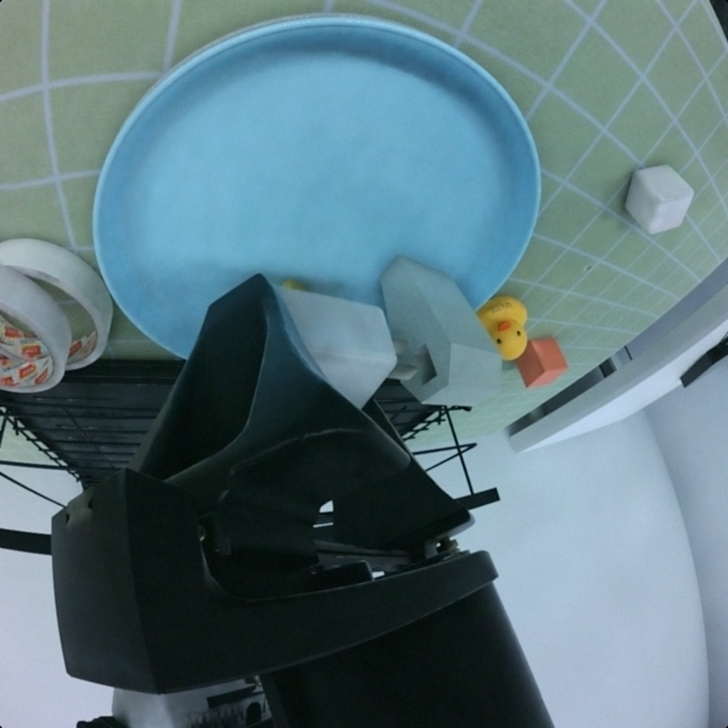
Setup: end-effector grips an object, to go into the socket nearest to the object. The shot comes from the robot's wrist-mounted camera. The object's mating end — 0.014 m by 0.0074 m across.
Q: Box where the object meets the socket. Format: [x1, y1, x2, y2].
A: [250, 260, 440, 450]
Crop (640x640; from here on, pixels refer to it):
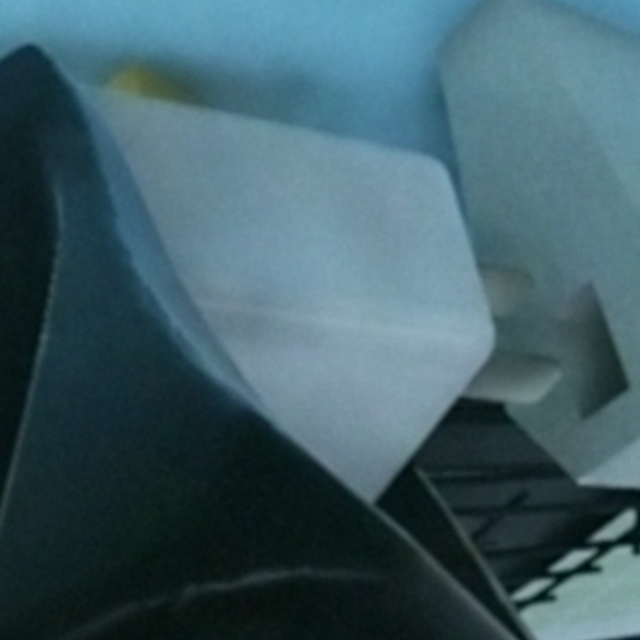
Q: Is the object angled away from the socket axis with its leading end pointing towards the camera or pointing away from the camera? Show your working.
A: Leading end at [537, 337]
30 mm back along its center line: [296, 300]
If it were straight, that would be at [319, 302]
The difference has a component of 26.9 px away from the camera
At about 5.11 px/mm, that's 26.9 / 5.11 = 5.3 mm
Its back end leans asin(5.3 / 30) = 10° that way, so its leading end points towards the camera
Answer: towards
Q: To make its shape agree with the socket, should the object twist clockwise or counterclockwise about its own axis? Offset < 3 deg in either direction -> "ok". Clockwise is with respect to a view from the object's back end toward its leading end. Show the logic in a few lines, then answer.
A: Across its leading end, its midline runs from [522, 291] to [552, 386]
Matched to the socket, that would run from [525, 288] to [549, 390]
So it's rolled about 6° counterclockwise
Answer: clockwise
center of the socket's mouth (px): [587, 350]
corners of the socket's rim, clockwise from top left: [546, 315], [591, 278], [631, 388], [582, 423]
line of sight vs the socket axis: 45 deg
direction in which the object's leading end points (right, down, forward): [0.89, 0.13, 0.43]
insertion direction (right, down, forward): [0.81, 0.11, 0.58]
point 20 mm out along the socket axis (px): [458, 329]
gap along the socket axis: 7.8 mm
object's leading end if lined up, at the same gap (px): [540, 342]
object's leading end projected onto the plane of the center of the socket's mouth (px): [584, 345]
